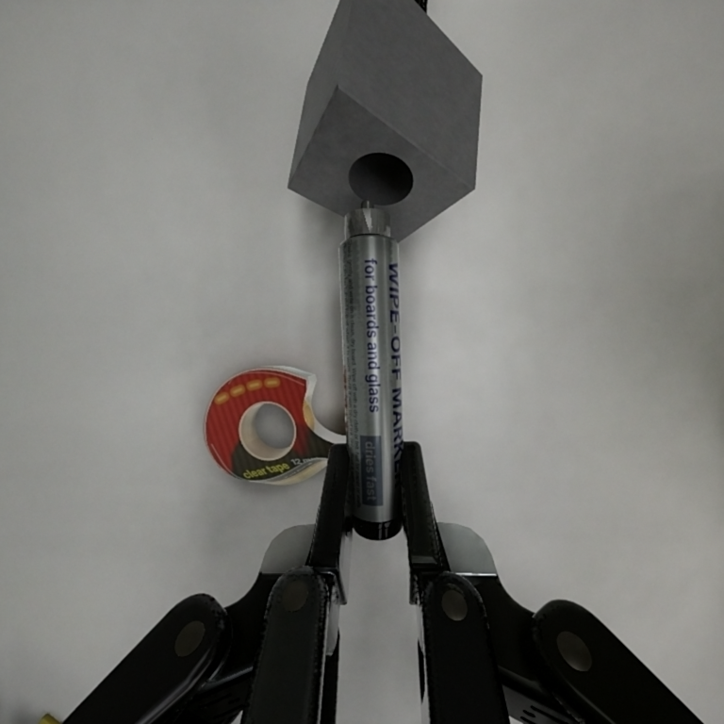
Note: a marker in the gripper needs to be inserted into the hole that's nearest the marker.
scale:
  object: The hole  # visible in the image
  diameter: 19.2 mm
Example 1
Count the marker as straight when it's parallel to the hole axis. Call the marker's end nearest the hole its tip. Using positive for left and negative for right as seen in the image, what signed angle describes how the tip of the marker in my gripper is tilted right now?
10°

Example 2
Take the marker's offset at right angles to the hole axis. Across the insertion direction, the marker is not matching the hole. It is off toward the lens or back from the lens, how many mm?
Back from the lens, 4 mm.

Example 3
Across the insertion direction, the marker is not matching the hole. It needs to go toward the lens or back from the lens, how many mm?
Toward the lens, 4 mm.

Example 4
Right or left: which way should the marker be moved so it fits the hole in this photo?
right

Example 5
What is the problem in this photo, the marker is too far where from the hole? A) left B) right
A

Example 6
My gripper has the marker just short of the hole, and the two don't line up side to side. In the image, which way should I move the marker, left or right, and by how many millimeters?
Right, 3 mm

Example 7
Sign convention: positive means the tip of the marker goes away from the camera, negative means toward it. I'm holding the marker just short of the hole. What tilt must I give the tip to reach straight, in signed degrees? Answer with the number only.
13

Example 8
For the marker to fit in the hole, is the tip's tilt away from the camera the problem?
No

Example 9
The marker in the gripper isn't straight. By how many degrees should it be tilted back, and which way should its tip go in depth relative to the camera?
13°, tip away from the camera
